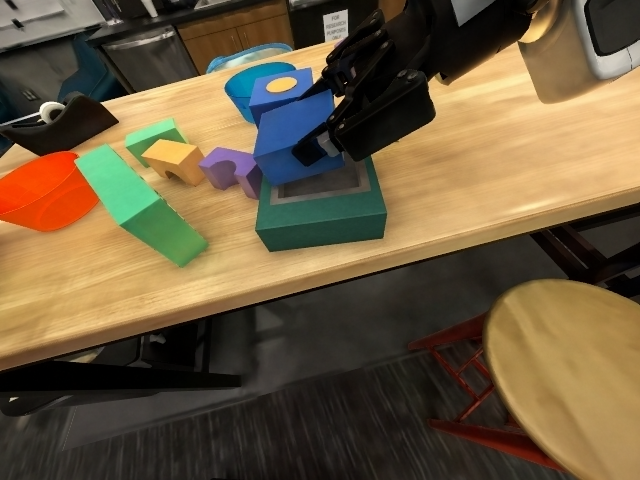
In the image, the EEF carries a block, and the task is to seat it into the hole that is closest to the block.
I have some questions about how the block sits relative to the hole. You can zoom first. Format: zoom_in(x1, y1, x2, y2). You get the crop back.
zoom_in(210, 60, 400, 250)
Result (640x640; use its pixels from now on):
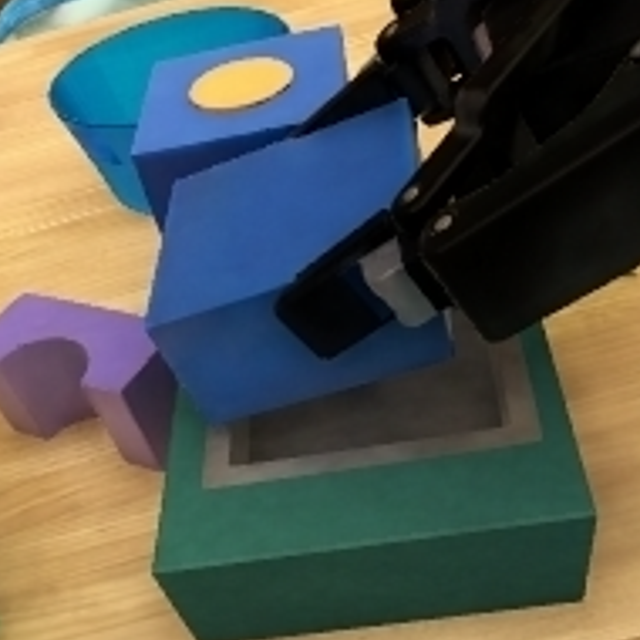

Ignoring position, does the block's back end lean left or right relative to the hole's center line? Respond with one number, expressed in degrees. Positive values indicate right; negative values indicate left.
-10

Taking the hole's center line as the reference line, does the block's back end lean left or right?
Left

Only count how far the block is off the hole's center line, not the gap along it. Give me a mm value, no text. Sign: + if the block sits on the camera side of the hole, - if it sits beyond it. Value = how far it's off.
-14

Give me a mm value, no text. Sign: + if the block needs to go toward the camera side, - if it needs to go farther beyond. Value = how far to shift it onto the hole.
14

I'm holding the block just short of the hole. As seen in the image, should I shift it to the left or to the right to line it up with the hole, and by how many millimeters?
To the right, 8 mm

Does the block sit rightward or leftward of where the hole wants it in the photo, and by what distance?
Leftward, 8 mm
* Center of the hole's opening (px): (361, 355)
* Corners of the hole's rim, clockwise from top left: (239, 299), (477, 260), (513, 426), (226, 467)
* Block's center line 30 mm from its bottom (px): (290, 229)
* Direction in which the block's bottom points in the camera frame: [0.31, 0.51, 0.80]
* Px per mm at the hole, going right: 3.2
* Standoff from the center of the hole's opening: 7 mm
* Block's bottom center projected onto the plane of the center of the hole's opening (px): (331, 333)
